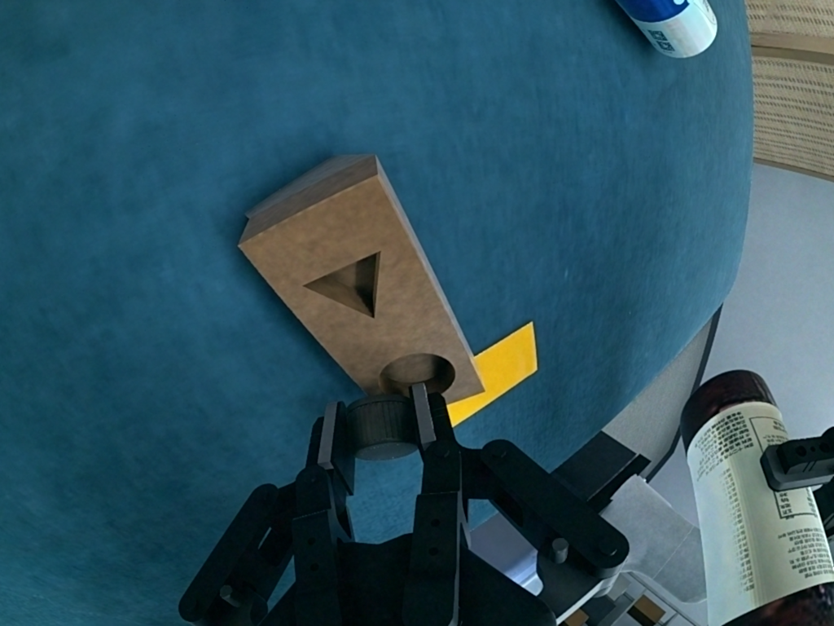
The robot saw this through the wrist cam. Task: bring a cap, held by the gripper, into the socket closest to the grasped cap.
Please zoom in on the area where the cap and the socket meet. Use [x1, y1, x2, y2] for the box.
[240, 260, 490, 510]
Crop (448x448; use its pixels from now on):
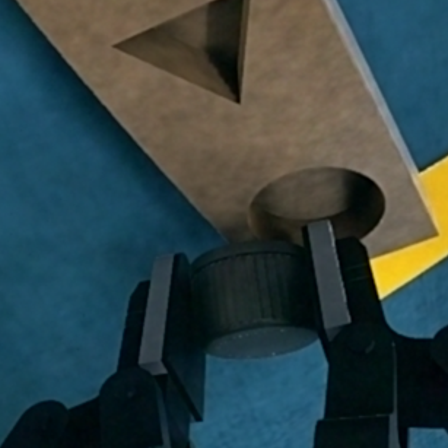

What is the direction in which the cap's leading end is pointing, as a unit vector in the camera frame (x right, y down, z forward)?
[-0.17, -0.80, 0.57]

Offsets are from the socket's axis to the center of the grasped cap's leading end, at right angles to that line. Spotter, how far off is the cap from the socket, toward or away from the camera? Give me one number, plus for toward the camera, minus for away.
-1 mm

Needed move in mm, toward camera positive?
1 mm

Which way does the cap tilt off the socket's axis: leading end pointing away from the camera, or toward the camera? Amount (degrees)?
toward, 11.4°

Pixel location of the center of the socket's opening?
x=317, y=213

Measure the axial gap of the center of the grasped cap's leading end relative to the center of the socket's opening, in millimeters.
12 mm

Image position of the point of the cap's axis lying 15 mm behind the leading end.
x=259, y=325

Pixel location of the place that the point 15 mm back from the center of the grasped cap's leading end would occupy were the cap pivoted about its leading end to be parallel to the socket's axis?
x=255, y=320

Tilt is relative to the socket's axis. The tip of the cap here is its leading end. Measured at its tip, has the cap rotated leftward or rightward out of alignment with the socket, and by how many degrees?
Leftward, 1.8°

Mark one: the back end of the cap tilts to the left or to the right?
right
